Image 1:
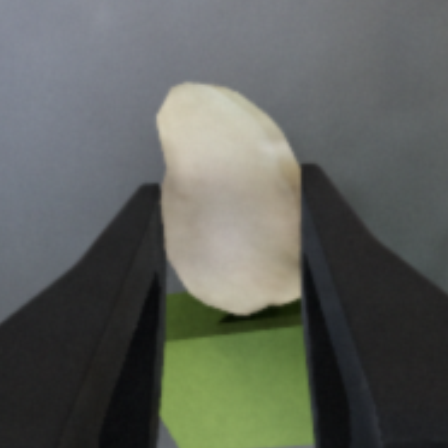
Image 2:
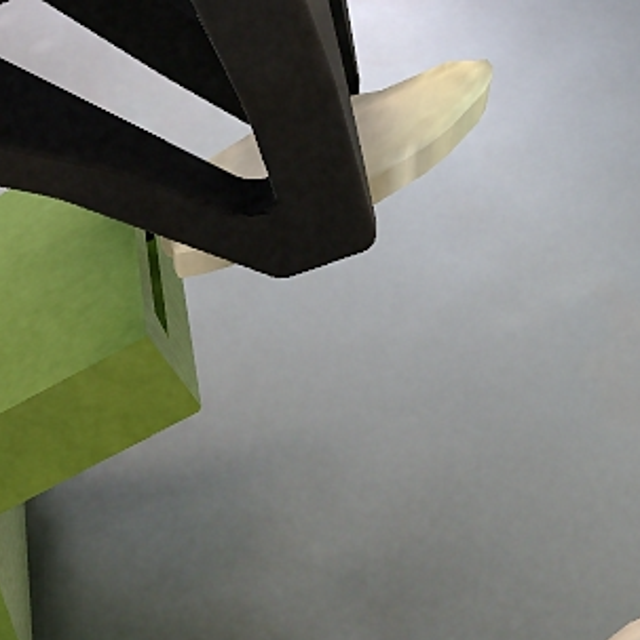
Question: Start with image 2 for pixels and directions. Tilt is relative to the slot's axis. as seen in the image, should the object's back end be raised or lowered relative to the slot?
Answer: it should be raised.

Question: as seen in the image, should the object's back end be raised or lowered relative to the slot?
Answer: it should be raised.

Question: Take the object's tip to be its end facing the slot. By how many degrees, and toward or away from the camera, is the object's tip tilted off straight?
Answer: 10 degrees, away from the camera.

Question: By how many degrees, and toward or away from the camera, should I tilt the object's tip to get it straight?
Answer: 10 degrees, toward the camera.

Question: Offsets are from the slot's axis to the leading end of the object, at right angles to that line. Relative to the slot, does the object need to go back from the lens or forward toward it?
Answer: Forward toward the lens, 4 mm.

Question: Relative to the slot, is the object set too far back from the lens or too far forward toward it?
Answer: Too far back from the lens, 4 mm.

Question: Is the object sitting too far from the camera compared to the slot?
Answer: Yes

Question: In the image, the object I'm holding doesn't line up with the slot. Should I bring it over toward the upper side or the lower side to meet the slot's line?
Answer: lower

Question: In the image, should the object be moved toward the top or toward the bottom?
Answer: Bottom
